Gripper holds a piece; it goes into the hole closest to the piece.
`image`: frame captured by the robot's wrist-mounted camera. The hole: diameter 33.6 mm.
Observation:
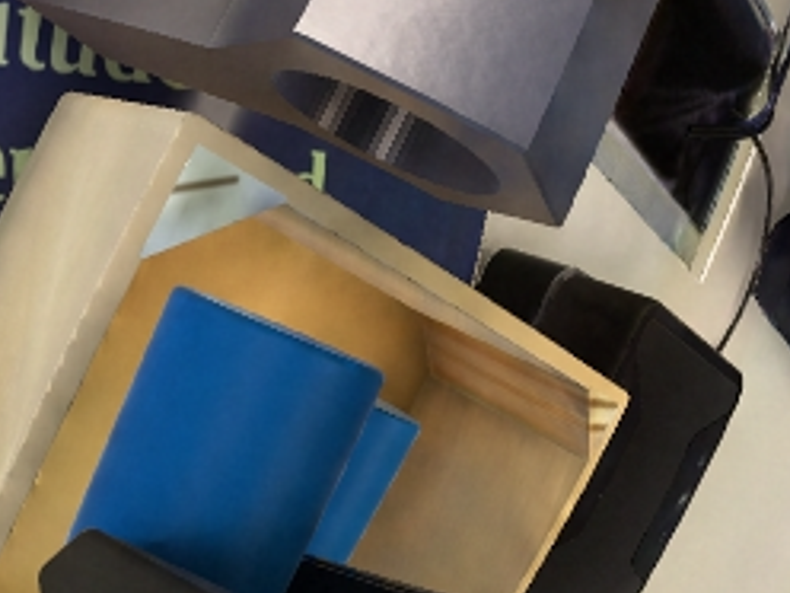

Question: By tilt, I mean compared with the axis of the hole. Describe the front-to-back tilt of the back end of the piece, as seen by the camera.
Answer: Leaning toward the camera
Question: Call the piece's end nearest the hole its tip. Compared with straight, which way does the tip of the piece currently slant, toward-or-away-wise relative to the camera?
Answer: Away from the camera
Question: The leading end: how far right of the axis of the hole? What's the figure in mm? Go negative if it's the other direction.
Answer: -0.6
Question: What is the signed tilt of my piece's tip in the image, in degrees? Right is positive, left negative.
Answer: -4°
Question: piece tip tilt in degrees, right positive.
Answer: -4
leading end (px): (281, 327)
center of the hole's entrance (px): (384, 135)
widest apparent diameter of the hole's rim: 254 px
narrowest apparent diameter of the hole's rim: 57 px
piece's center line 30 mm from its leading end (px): (190, 536)
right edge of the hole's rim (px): (497, 194)
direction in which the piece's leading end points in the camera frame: [0.39, -0.92, 0.04]
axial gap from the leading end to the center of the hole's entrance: 28.3 mm
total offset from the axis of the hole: 2.4 mm
